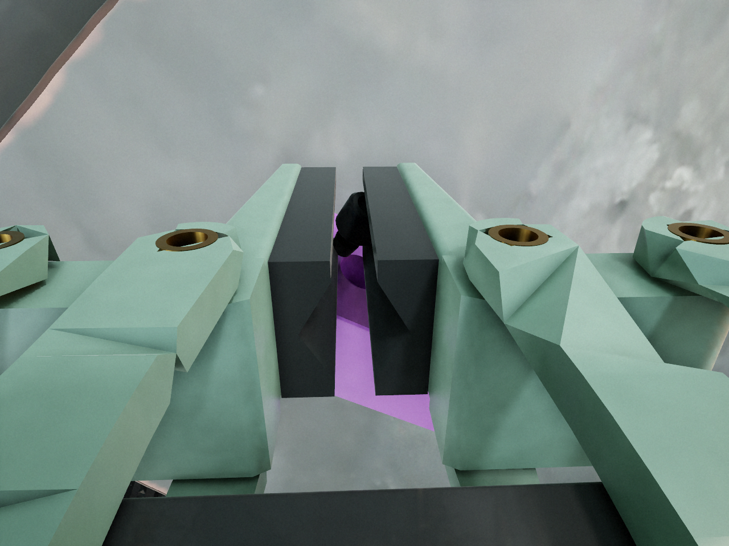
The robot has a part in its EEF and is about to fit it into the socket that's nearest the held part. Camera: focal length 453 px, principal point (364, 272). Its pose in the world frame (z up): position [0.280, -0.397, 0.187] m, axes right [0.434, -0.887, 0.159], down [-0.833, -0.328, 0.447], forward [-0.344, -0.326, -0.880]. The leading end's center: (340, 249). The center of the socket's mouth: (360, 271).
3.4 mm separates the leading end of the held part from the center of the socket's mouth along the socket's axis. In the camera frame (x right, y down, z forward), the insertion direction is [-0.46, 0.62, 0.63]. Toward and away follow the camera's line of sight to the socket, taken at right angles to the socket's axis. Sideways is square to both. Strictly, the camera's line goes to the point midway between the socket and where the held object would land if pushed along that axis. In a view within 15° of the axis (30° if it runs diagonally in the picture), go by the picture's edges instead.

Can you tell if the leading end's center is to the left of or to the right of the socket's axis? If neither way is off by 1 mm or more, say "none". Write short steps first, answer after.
Leading end at (340, 249), socket at (360, 271)
Gap along the axis ≈ 3.4 mm
Pushed straight in, it lands at (334, 259)
Its miss has a component of 28.5 px to the left
Scale that way ≈ 4.22 px/mm
Offset = 28.5 / 4.22 = 6.8 mm
Answer: left

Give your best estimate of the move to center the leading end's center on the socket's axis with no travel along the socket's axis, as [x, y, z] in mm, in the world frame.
[-0.3, -6.9, 0.9]

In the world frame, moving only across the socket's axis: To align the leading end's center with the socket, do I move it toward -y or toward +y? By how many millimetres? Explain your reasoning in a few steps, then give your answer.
Move to the right ≈ 6.8 mm, along [-0.13, -0.93, 0.35]
Move further from the camera ≈ 1.7 mm, along [0.33, -0.37, -0.87]
y: 6.8 × -0.93 + 1.7 × -0.37 = -7.0 mm
Answer: -y, 7.0 mm

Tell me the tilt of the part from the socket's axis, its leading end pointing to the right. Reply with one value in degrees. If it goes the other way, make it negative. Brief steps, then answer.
Leading end at (340, 249)
10 mm back along its center line: (361, 220)
If it were straight, that would be at (360, 219)
The difference has a component of 1.6 px to the right
At about 4.62 px/mm, that's 1.6 / 4.62 = 0.3 mm
Its tail end leans asin(0.3 / 10) = 2° that way, so its leading end points to the left
Answer: -2

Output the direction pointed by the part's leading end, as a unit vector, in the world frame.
[-0.93, 0.03, -0.37]

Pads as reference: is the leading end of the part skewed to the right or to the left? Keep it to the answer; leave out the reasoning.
left

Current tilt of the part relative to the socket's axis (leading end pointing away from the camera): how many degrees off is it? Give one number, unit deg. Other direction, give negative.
0

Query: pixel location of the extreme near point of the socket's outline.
(352, 284)

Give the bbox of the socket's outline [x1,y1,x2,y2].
[340, 254, 380, 289]

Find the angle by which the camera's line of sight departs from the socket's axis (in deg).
51°

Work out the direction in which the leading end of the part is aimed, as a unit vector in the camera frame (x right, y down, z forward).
[-0.49, 0.60, 0.63]

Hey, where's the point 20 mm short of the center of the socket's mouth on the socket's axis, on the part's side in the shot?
(403, 212)

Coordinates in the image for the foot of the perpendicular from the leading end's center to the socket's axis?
(366, 262)
